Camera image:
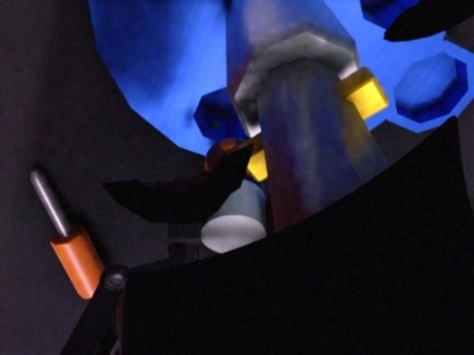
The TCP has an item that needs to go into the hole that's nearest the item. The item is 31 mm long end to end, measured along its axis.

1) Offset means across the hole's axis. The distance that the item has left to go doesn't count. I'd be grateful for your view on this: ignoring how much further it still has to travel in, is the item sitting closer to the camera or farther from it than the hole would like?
farther
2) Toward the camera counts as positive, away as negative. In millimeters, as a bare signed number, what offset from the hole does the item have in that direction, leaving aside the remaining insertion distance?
-12
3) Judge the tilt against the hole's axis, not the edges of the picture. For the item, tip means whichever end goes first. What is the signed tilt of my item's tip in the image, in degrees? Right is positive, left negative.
2°
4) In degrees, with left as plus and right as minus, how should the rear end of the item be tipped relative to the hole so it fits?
-2°
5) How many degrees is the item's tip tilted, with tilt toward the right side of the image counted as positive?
2°
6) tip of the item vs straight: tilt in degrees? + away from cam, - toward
-10°
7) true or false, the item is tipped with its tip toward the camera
true
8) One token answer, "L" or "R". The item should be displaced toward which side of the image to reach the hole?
L
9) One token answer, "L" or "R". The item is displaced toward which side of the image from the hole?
R
